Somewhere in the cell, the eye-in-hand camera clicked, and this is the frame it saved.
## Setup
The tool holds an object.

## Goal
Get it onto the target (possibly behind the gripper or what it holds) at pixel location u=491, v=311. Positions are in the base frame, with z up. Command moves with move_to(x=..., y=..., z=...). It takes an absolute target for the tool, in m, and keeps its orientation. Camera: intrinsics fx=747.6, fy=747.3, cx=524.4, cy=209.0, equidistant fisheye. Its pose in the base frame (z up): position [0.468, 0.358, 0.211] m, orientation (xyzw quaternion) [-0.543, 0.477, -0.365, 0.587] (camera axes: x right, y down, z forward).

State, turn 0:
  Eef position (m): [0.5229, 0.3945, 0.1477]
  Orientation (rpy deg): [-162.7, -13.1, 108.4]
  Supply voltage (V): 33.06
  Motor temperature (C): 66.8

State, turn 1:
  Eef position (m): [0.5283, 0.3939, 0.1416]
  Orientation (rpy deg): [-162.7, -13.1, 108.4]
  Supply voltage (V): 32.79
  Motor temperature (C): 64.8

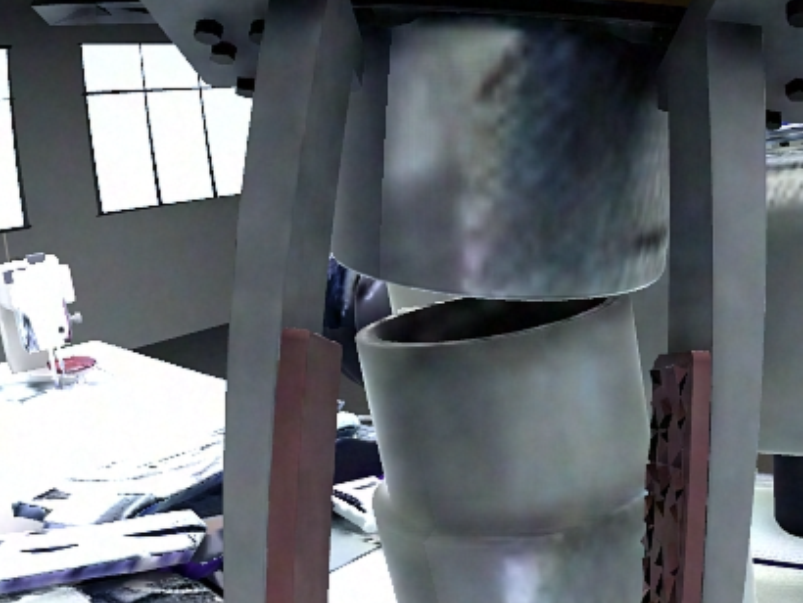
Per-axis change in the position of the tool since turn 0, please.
[0.0054, -0.0006, -0.0061]
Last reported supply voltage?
32.79 V
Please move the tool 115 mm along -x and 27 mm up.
move_to(x=0.4133, y=0.3939, z=0.1686)
